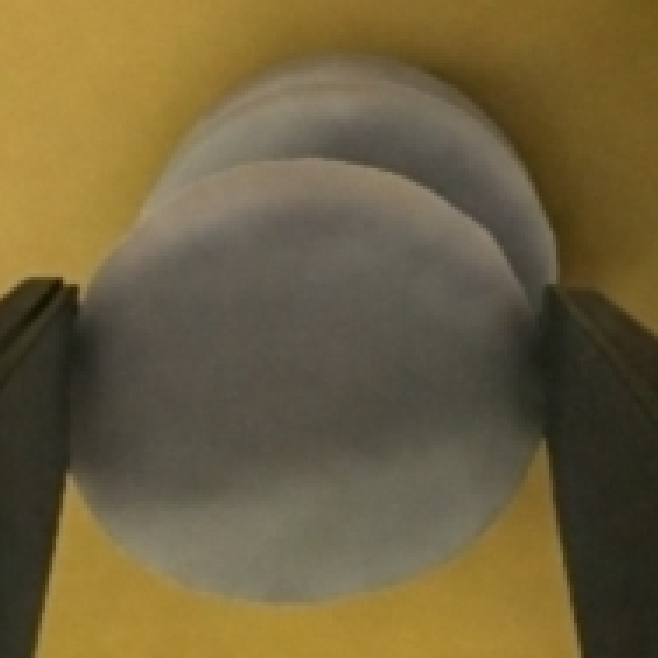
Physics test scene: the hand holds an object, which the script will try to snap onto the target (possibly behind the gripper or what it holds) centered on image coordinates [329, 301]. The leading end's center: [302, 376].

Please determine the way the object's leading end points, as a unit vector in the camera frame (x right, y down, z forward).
[-0.06, -0.37, 0.93]
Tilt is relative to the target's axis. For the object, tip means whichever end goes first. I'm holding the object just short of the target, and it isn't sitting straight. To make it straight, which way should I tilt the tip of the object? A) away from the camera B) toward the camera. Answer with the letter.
A
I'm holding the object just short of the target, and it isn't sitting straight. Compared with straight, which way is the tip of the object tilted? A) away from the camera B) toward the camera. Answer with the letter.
B
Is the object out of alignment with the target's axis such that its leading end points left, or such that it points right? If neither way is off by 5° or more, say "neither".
left
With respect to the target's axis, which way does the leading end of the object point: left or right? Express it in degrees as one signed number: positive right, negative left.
-13.6
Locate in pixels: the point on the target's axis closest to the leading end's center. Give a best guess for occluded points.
[302, 379]
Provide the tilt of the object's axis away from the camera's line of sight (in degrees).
36.3°
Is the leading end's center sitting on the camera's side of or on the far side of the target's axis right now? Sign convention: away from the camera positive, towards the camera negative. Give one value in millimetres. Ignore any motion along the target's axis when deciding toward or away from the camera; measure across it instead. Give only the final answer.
-0.4
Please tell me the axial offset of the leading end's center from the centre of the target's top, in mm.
20.0 mm
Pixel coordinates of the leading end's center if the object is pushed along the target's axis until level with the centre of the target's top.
[330, 298]
